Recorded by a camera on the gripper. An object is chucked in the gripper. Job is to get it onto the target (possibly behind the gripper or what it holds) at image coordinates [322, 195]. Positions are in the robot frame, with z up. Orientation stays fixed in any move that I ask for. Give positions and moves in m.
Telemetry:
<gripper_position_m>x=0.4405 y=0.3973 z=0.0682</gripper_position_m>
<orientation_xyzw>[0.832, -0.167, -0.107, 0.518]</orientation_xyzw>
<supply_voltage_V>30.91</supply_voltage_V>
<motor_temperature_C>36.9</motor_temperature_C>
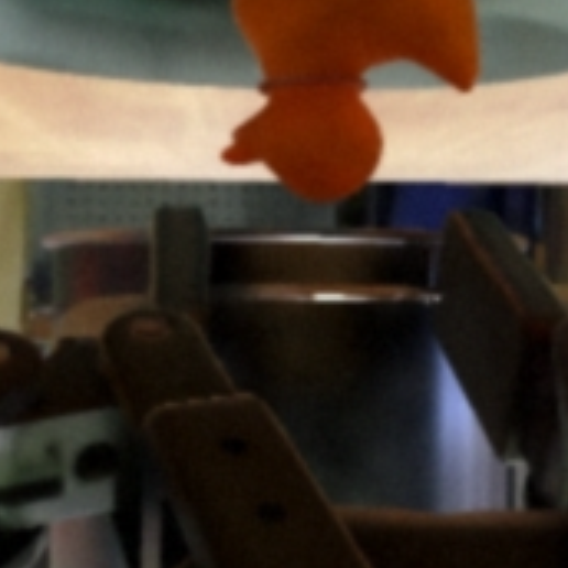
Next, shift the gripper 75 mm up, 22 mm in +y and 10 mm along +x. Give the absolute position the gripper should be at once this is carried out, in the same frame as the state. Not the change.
x=0.4505 y=0.4193 z=0.1432
